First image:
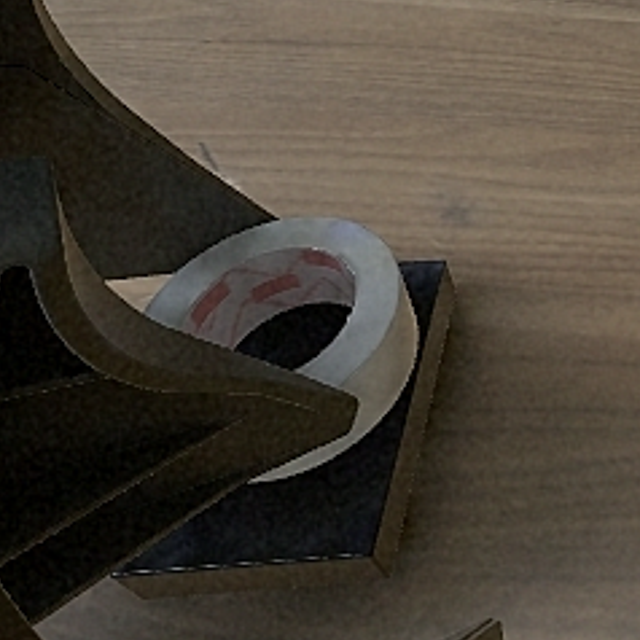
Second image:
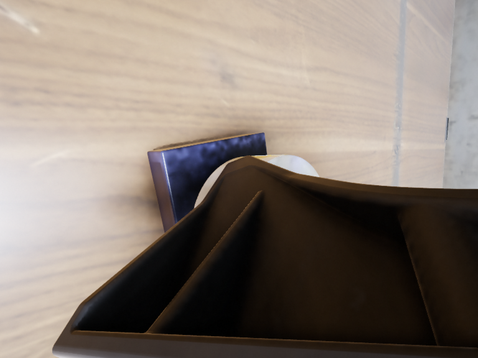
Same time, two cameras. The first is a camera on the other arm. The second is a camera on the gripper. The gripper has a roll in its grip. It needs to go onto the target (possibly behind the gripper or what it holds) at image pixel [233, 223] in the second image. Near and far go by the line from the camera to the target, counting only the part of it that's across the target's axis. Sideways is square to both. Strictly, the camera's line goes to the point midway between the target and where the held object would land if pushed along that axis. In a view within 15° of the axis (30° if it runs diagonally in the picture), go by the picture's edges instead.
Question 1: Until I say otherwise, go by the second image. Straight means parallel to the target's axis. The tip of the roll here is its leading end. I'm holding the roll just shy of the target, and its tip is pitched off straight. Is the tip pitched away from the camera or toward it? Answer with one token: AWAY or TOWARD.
TOWARD
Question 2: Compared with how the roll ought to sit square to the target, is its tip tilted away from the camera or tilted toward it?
Toward it
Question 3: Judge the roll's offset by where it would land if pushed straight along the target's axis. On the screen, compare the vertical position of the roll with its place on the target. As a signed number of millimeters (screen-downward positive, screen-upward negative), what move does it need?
+3.6 mm
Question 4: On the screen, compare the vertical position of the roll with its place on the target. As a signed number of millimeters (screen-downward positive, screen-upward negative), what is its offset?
-3.6 mm
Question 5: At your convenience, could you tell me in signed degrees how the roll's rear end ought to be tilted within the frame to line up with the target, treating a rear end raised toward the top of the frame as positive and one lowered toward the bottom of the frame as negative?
-2.6°
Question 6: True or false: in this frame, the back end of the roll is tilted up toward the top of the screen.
True
